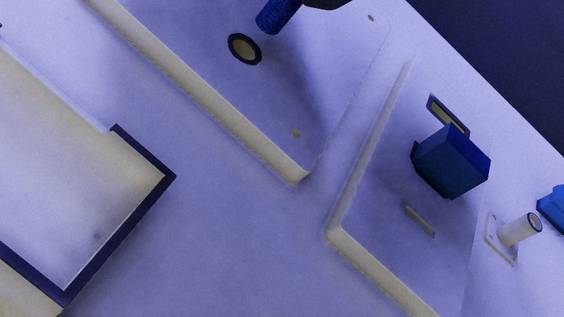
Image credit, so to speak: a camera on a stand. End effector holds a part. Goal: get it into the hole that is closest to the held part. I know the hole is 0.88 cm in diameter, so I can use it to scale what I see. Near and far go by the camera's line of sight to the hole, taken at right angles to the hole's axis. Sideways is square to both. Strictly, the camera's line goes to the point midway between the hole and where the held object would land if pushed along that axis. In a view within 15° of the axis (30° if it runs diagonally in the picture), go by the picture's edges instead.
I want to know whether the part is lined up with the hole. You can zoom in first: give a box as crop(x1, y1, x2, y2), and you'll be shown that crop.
crop(200, 0, 300, 100)
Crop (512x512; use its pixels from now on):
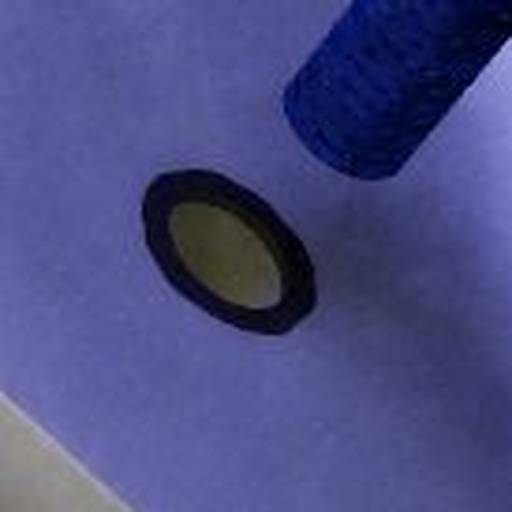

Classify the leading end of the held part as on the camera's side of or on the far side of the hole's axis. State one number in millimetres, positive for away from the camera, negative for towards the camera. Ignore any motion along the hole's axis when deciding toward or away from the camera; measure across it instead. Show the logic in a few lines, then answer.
Lower end at [343, 127], hole at [229, 250]
Gap along the axis ≈ 13.4 mm
Pushed straight in, it lands at [224, 266]
Its miss has a component of 15.8 px towards the camera
Scale that way ≈ 9.67 px/mm
Offset = 15.8 / 9.67 = 1.6 mm
=> -1.6
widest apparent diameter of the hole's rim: 144 px
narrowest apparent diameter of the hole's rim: 84 px
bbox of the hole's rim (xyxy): [169, 193, 289, 308]
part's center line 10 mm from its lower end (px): [434, 14]
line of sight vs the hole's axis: 54 deg
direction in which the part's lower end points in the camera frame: [-0.54, 0.48, 0.70]
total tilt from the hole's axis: 3 deg
